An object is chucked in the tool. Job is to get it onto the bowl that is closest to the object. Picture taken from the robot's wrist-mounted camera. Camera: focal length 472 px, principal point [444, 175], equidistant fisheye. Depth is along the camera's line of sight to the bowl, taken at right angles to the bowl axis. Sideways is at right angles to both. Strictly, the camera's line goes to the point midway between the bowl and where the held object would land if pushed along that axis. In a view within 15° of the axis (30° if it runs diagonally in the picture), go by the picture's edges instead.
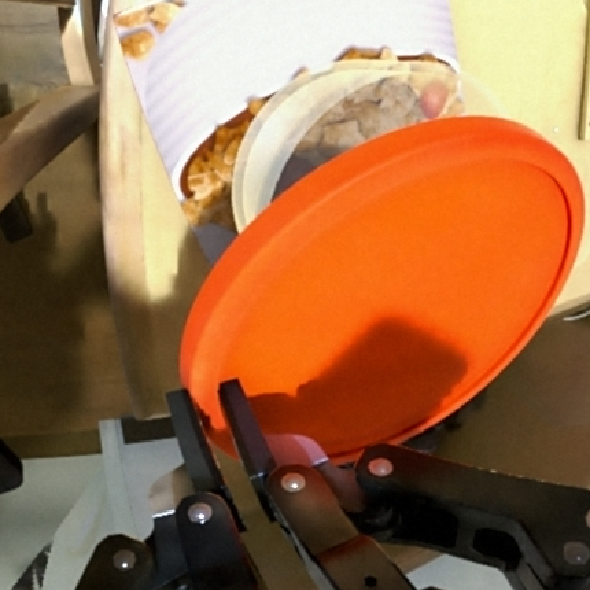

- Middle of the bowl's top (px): [411, 223]
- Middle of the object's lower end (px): [408, 324]
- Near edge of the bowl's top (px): [302, 121]
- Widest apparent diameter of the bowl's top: 314 px
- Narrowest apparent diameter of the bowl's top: 243 px
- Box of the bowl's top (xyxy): [255, 62, 523, 356]
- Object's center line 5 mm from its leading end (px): [415, 334]

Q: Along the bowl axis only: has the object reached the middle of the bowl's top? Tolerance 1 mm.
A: No
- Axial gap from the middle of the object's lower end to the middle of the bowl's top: 54.3 mm
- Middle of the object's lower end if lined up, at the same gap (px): [489, 274]
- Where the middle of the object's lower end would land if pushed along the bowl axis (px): [340, 259]
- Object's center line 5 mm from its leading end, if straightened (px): [416, 331]

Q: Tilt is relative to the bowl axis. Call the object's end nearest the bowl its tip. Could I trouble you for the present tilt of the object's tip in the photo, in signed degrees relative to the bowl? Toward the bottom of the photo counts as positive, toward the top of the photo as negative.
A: -9°

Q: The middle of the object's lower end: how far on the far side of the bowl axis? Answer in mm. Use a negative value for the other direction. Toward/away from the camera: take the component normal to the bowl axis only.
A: -19.7

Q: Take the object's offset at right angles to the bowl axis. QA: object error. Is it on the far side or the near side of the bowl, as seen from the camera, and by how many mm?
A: Near side, 19.7 mm

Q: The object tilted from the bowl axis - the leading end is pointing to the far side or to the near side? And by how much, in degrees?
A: 9° to the near side

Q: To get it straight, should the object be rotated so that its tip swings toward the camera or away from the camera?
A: Away from the camera
